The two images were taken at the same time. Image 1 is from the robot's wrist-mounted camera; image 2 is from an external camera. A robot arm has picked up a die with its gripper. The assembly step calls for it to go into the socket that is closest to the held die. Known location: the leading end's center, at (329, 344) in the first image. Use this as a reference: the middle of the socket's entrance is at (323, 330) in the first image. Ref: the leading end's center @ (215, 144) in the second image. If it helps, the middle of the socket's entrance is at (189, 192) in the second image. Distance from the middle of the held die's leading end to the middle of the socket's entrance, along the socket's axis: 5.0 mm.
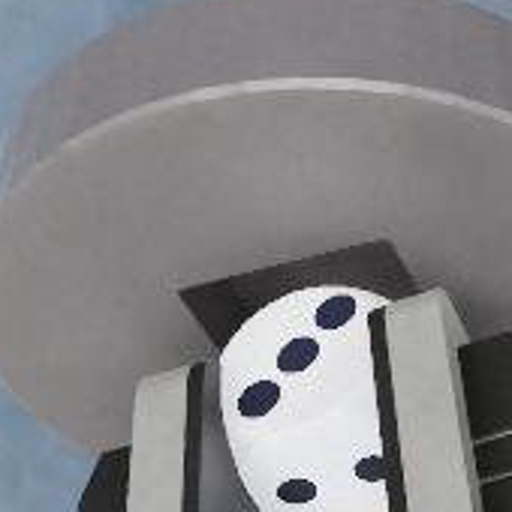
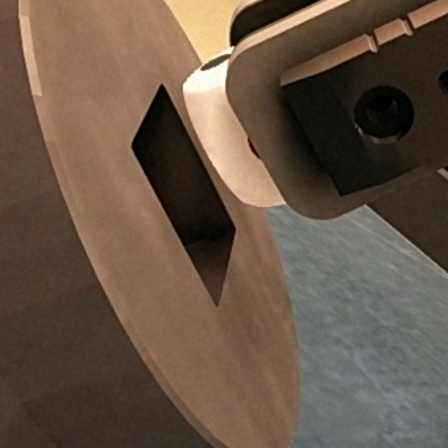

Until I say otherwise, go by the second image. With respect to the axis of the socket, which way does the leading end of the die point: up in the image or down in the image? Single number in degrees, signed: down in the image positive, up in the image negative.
+5.9

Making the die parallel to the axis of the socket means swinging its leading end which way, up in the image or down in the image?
Up

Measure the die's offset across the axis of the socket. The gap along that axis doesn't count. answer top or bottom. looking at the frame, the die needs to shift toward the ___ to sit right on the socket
bottom

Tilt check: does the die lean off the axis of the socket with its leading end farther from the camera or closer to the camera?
Closer

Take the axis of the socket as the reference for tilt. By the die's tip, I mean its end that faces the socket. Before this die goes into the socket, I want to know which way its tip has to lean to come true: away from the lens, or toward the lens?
Away from the lens

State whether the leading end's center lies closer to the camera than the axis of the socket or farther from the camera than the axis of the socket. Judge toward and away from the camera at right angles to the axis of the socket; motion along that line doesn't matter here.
Farther

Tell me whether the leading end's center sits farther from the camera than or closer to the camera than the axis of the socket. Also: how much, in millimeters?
Farther, 1.0 mm

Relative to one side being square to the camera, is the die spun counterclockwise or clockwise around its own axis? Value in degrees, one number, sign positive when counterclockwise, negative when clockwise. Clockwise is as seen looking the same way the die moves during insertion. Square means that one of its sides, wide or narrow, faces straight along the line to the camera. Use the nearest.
+16.5

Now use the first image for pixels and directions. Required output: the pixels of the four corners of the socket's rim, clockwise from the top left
(174, 290), (388, 237), (465, 368), (265, 413)

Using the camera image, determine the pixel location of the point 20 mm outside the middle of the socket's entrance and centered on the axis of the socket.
(318, 504)

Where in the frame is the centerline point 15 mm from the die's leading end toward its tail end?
(334, 467)

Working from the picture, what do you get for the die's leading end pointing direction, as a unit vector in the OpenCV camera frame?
[-0.05, -0.61, 0.79]

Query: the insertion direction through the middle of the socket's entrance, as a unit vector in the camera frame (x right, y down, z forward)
[0.00, -0.69, 0.72]

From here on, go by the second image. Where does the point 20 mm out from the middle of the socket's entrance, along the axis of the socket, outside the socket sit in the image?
(340, 139)

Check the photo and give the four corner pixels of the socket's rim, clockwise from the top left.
(162, 81), (236, 229), (217, 310), (129, 146)

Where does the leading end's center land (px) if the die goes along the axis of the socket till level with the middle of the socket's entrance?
(177, 157)

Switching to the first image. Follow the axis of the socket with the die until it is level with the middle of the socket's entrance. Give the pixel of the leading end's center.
(330, 303)

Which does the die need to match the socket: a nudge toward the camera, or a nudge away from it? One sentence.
It needs a nudge away from the camera.

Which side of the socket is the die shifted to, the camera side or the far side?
The camera side, 4.5 mm.
